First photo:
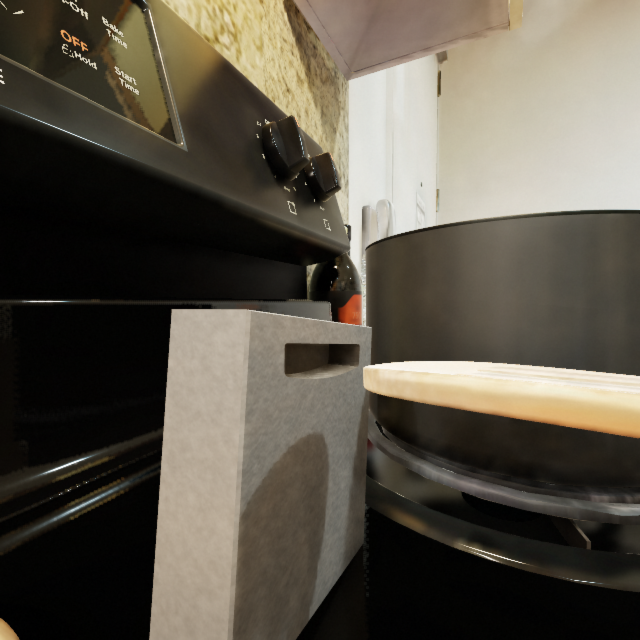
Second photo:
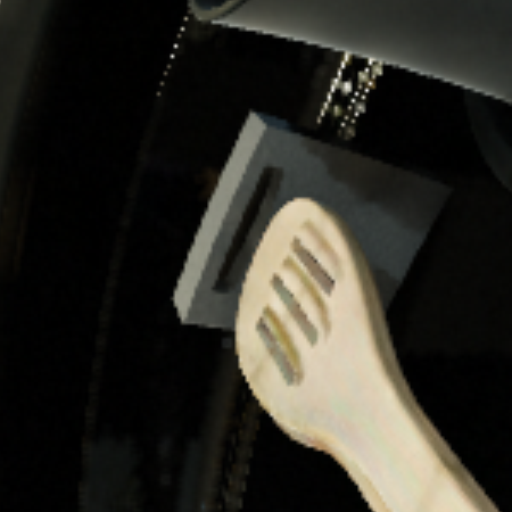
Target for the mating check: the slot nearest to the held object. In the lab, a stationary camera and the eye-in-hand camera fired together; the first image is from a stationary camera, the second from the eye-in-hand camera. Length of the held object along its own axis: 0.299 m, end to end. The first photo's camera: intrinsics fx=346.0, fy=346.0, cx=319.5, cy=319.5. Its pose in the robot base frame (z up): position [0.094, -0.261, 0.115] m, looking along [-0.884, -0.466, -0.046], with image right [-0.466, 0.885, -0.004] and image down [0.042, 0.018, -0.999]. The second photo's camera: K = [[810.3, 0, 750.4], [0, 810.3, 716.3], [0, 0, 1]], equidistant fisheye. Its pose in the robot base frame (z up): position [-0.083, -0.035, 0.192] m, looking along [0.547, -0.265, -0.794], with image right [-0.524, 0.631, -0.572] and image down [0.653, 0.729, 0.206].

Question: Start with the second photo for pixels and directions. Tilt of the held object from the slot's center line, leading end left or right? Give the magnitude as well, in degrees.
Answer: Right, 1°
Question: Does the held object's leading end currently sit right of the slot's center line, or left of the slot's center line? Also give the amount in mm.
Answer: Right, 0.1 mm
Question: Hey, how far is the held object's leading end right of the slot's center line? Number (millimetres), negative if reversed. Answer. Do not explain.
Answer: +0.1
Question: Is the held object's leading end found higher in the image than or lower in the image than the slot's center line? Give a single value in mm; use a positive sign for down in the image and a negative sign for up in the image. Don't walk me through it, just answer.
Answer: +3.5
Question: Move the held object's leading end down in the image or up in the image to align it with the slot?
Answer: Up
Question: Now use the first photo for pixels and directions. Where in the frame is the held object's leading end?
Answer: (370,374)
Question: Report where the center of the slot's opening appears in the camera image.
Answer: (329,360)
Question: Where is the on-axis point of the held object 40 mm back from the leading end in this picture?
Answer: (554,389)
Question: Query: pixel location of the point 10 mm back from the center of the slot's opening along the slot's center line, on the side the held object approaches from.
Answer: (362,363)
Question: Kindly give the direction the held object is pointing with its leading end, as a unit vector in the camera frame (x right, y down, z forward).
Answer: [-0.88, 0.00, 0.47]
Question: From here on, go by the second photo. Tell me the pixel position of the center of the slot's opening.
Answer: (249,231)
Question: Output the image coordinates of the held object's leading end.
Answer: (262,252)
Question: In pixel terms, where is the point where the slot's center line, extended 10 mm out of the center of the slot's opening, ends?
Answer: (256,241)
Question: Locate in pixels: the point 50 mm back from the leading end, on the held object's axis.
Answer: (302,316)
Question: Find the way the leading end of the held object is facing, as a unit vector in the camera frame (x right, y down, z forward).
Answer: [-0.62, -0.73, 0.28]
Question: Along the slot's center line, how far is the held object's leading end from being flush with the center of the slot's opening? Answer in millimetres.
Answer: 13.2 mm
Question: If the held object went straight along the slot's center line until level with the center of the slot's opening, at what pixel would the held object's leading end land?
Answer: (253,238)
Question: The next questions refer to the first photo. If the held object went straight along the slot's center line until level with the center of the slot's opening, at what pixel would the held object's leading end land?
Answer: (325,370)
